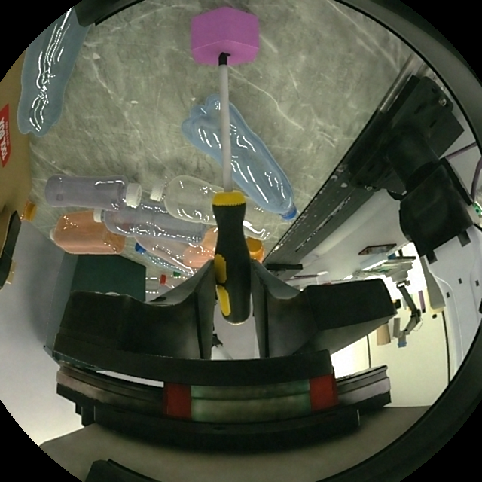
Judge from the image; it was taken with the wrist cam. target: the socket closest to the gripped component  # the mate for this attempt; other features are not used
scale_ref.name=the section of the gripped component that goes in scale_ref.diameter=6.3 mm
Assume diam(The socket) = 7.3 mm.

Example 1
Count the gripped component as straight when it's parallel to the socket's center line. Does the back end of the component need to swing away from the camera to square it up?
Yes
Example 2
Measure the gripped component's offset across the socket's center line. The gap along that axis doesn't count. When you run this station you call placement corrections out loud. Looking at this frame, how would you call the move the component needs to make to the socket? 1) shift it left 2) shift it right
2
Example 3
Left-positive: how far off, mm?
2 mm
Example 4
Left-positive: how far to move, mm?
-2 mm
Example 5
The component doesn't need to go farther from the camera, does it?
Yes, it does.
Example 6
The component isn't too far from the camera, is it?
No, it isn't.
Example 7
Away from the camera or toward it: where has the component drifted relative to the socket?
Toward it
